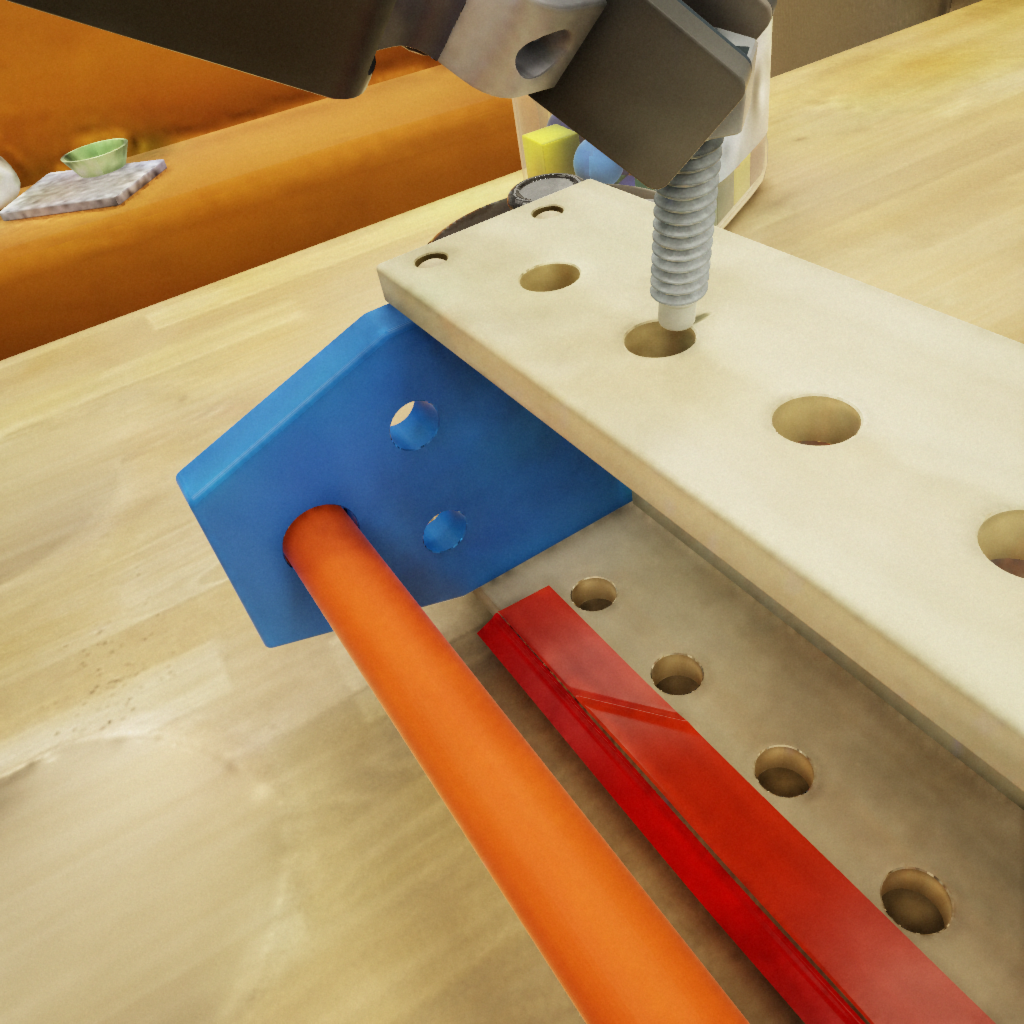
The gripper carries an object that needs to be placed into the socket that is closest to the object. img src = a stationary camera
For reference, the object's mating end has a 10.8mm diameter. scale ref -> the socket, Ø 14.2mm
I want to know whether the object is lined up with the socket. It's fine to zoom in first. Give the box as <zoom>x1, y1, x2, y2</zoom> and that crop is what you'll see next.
<zoom>500, 140, 790, 430</zoom>
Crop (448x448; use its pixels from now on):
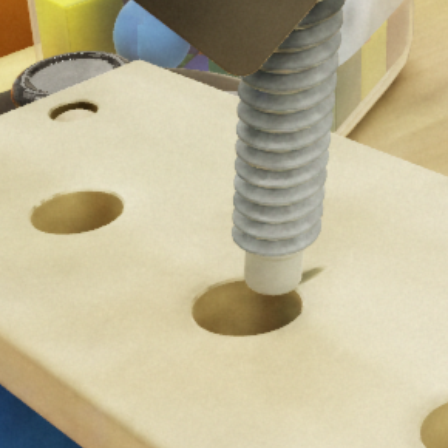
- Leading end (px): [272, 279]
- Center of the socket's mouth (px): [246, 305]
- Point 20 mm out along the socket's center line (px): [239, 161]
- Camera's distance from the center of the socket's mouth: 17.8 cm
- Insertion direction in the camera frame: [0.16, 0.74, 0.65]
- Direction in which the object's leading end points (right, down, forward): [0.09, 0.64, 0.76]
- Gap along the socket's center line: 3.4 mm
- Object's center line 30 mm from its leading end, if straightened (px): [264, 46]
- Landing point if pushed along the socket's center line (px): [273, 302]
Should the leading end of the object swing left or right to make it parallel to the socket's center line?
Right
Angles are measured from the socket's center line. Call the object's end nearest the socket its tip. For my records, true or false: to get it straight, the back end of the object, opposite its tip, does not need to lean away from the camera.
False
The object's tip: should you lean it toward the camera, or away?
toward
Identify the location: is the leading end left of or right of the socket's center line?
Right
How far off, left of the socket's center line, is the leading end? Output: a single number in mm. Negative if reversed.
-3.4
